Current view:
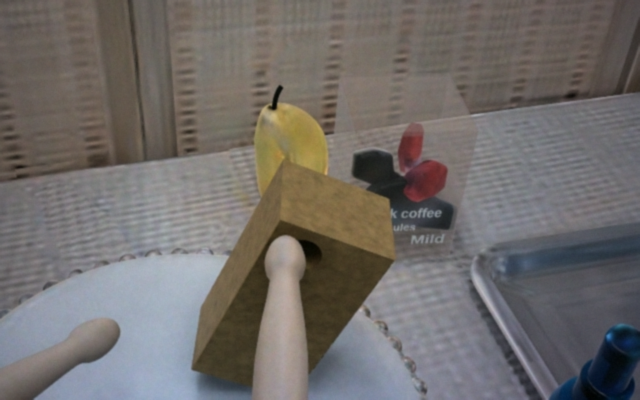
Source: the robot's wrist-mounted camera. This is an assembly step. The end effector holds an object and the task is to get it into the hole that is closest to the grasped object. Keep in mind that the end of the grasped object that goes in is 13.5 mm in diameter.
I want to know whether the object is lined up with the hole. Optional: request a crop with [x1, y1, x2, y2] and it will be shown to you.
[180, 180, 390, 390]
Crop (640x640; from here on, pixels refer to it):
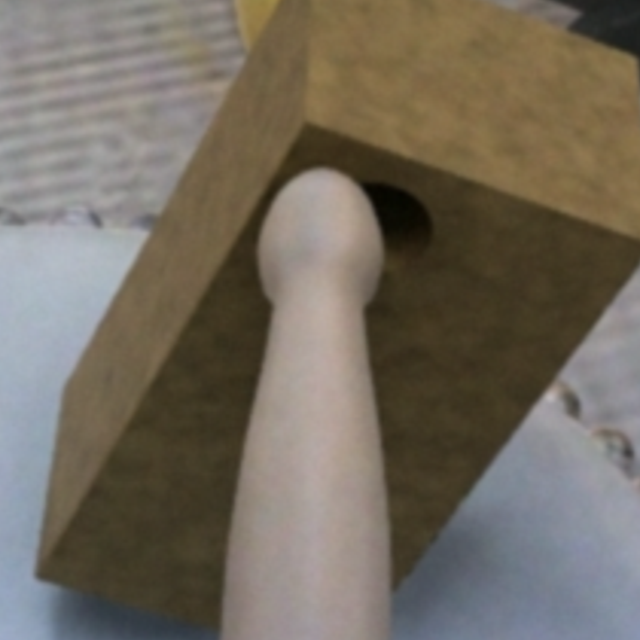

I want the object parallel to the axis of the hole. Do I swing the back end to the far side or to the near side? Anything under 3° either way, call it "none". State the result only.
none

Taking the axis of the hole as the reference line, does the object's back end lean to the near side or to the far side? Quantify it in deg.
0°

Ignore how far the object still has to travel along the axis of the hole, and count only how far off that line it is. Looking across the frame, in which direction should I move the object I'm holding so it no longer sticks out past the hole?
To the right.

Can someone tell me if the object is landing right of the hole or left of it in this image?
It's landing left of it.

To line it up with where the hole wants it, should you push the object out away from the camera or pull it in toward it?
Push out

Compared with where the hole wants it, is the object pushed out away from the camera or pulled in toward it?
Pulled in

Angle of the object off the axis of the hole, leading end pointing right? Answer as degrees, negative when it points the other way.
0

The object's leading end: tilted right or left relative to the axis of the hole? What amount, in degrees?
0°
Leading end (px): [323, 185]
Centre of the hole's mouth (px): [370, 229]
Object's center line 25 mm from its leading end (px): [317, 349]
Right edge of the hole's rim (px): [432, 231]
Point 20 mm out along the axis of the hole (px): [367, 357]
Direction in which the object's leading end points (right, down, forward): [-0.01, -0.64, 0.77]

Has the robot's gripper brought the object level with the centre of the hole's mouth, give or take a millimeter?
Yes
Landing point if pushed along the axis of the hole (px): [323, 180]
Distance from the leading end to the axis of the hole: 9.1 mm
